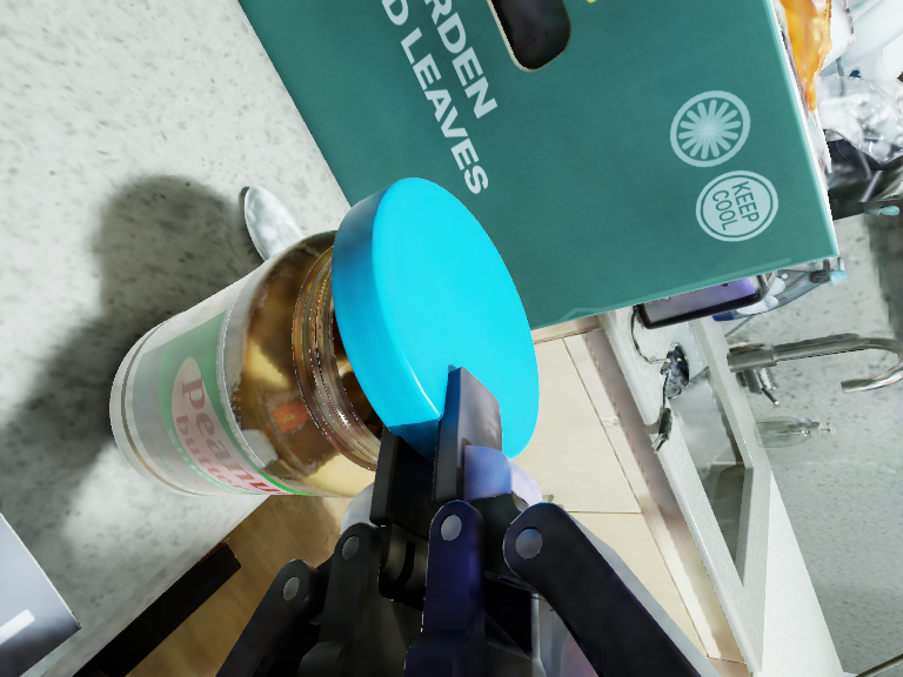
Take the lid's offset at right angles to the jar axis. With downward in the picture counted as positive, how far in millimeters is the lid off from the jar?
-3.6 mm
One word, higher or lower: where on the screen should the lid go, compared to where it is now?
lower
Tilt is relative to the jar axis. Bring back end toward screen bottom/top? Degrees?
Toward screen bottom, 5°
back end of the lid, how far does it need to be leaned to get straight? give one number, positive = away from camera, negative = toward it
-11°
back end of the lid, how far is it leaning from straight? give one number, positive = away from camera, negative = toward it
+11°
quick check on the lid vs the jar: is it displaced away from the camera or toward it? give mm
toward the camera, 6.6 mm
